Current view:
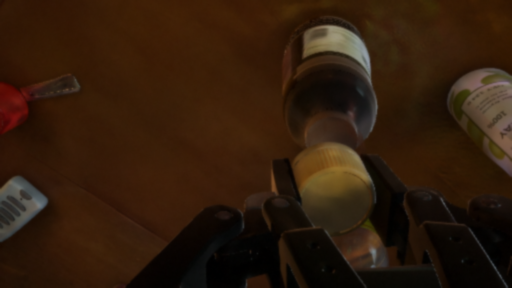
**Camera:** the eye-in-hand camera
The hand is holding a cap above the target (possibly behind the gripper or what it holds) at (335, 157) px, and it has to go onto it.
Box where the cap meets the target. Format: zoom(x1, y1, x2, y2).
zoom(270, 70, 430, 230)
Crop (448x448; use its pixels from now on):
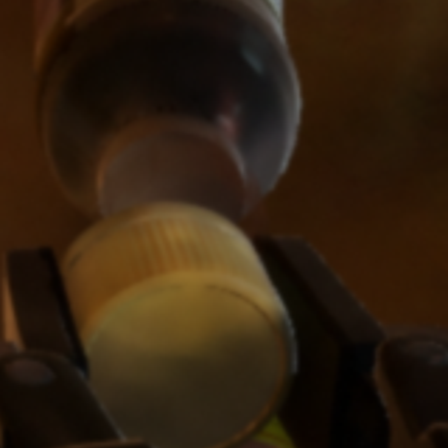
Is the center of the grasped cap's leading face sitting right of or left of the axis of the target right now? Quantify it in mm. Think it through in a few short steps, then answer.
Leading end at (155, 301), target at (182, 245)
Gap along the axis ≈ 14.4 mm
Pushed straight on, it lands at (152, 256)
Its miss has a component of 30.1 px left
Scale that way ≈ 6.24 px/mm
Offset = 30.1 / 6.24 = 4.8 mm
So: 4.8 mm left
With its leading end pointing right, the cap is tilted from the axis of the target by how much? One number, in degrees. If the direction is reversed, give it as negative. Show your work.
Leading end at (155, 301)
20 mm back along its center line: (182, 377)
If it were straight, that would be at (159, 377)
The difference has a component of 22.5 px right
At about 7.5 px/mm, that's 22.5 / 7.5 = 3.0 mm
Its back end leans asin(3.0 / 20) = 9° that way, so its leading end points left
So: -9
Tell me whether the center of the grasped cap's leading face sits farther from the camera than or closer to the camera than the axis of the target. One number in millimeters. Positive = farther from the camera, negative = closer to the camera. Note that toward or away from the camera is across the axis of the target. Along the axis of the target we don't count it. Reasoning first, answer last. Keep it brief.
Leading end at (155, 301), target at (182, 245)
Gap along the axis ≈ 14.4 mm
Pushed straight on, it lands at (152, 256)
Its miss has a component of 7.9 px farther from the camera
Scale that way ≈ 5.41 px/mm
Offset = 7.9 / 5.41 = 1.5 mm
So: +1.5
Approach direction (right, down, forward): [0.13, -0.44, 0.89]
